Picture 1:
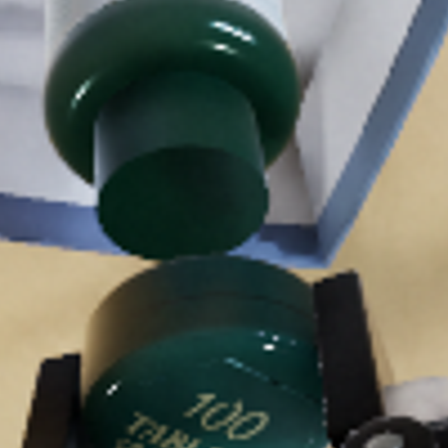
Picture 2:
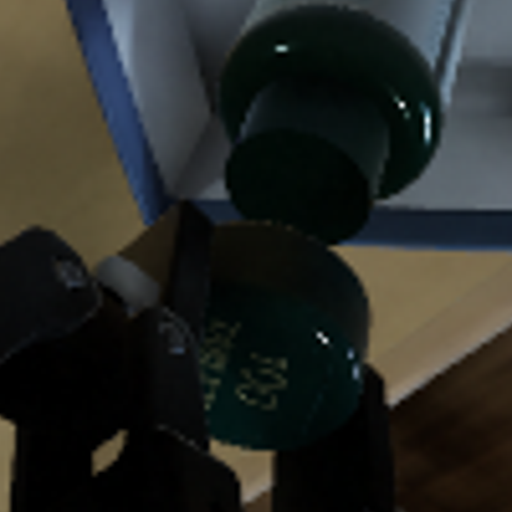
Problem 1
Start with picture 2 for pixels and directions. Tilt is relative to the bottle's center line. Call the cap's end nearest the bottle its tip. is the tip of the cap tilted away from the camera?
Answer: yes
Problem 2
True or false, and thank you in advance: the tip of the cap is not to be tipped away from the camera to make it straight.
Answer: True
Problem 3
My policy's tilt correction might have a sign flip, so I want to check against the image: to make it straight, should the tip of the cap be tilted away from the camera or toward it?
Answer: The tip should be tilted toward the camera.
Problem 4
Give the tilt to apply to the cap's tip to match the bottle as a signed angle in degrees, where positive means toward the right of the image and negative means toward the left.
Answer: +3°
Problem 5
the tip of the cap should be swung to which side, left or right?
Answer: right
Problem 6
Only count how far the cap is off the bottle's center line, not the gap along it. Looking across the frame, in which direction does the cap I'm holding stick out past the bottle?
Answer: To the right.
